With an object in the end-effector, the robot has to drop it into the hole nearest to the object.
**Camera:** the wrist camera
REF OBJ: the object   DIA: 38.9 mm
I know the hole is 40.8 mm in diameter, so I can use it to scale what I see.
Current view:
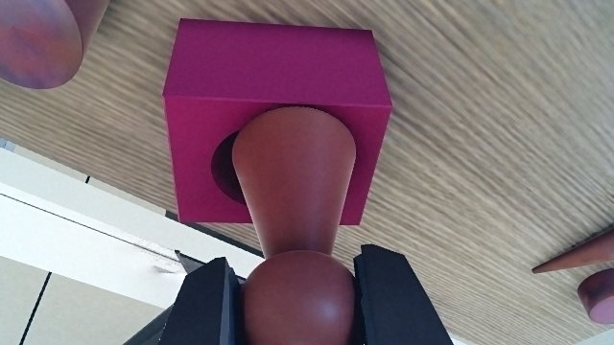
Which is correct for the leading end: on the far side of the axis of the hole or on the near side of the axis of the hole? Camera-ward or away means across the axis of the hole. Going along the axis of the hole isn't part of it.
near side
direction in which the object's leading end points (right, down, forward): [-0.05, -0.71, 0.71]
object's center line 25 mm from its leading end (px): [297, 214]

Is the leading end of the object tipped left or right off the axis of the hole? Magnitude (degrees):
0 degrees

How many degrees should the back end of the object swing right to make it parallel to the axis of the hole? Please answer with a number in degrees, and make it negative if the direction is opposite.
0
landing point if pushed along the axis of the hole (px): [293, 149]

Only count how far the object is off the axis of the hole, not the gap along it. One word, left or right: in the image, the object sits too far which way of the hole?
right

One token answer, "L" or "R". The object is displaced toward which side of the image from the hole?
R
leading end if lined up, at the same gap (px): [273, 174]
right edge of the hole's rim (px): [334, 168]
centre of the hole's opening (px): [273, 169]
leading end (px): [294, 154]

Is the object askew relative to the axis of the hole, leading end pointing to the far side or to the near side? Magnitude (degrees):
1 degree to the far side
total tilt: 1 degree
